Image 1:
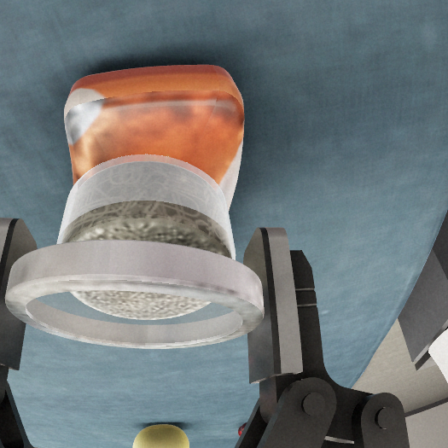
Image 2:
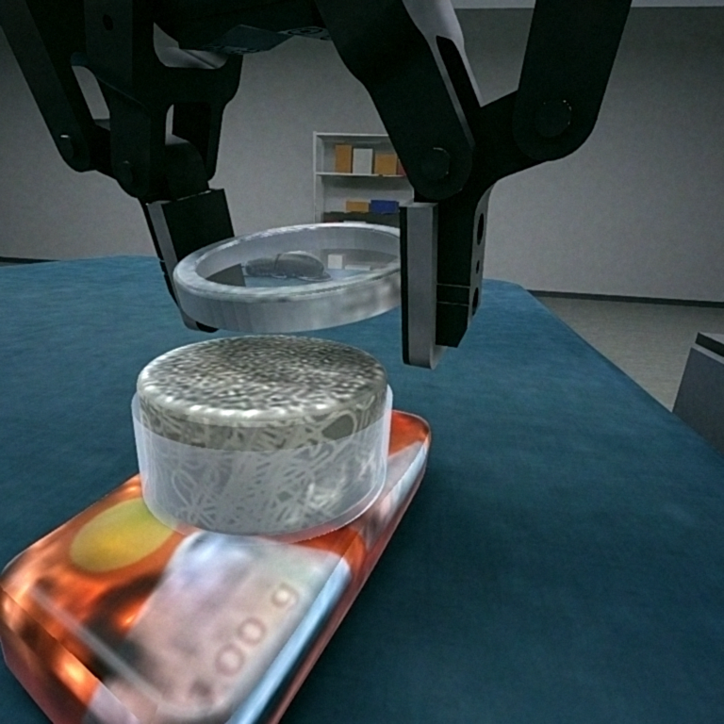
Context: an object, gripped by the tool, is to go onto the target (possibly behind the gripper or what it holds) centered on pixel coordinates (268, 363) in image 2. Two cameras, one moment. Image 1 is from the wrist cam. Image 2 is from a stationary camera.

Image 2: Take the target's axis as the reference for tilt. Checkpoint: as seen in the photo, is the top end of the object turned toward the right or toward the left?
left
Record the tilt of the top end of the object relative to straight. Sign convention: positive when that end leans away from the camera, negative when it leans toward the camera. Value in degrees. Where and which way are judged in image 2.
-10°
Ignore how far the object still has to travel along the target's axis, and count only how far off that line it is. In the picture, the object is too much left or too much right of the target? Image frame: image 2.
Too much right
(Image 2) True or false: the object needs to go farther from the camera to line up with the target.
False
